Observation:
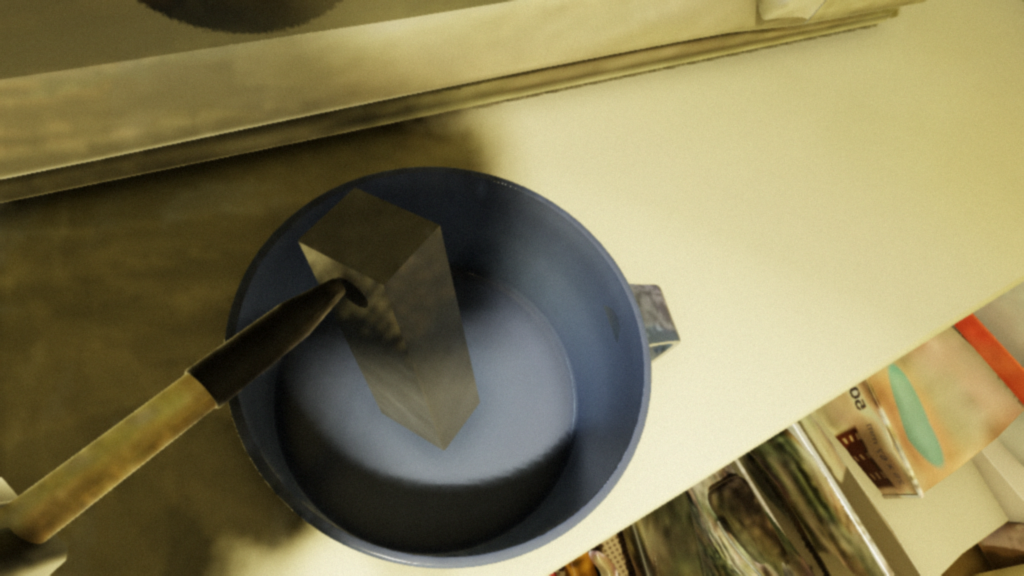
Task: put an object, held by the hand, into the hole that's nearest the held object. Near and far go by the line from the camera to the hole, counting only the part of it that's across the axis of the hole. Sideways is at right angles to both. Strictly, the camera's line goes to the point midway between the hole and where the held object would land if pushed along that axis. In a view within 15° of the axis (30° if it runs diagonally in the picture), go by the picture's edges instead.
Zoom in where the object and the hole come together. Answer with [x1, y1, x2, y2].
[170, 190, 400, 420]
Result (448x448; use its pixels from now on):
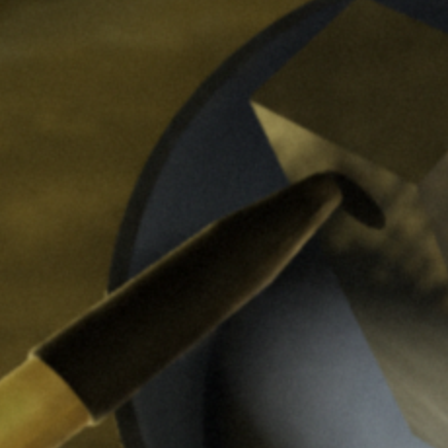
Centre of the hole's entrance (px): (353, 200)
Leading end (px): (330, 186)
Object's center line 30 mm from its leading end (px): (96, 363)
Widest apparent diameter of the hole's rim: 83 px
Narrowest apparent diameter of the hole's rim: 28 px
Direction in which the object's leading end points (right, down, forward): [0.59, -0.56, 0.58]
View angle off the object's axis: 65.7 degrees
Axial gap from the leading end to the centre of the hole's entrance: 1 mm
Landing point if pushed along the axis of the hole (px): (339, 177)
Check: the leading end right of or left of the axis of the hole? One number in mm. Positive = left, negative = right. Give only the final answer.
3
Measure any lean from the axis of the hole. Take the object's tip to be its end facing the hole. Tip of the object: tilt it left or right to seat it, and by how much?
Left by 7.5°
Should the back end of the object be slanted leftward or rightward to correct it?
It should be slanted rightward.
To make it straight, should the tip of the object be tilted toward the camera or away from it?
The tip should be tilted 4.9° toward the camera.
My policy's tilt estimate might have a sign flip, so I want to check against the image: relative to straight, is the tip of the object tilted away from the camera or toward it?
The tip is tilted away from the camera.
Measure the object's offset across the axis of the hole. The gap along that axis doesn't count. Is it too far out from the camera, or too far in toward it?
Too far in toward the camera, 2 mm.
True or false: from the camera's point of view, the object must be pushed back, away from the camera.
True
